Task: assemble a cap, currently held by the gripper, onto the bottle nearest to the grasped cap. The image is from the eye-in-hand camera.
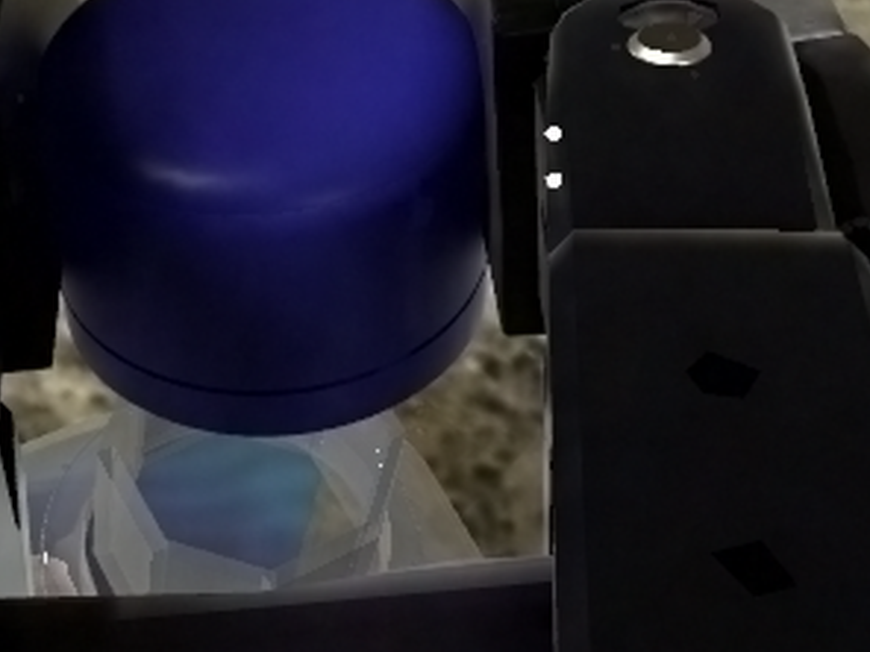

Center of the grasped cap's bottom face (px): [276, 282]
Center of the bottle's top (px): [253, 442]
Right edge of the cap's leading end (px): [488, 291]
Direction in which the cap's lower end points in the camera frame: [0.06, 0.79, 0.61]
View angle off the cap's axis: 47.4°
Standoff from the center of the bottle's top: 19.2 mm
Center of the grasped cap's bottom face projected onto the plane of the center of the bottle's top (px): [252, 417]
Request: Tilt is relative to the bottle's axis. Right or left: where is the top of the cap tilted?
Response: left
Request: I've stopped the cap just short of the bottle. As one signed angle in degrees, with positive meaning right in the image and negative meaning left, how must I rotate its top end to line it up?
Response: 10.8°
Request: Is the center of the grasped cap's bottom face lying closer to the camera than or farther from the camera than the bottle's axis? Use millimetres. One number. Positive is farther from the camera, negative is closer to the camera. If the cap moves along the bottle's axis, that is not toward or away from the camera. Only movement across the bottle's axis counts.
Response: 2.1
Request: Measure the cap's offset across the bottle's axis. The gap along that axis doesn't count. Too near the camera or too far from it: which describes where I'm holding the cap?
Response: Too far from it.
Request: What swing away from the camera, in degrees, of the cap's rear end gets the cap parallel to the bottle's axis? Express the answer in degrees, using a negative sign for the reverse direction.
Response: -12.7
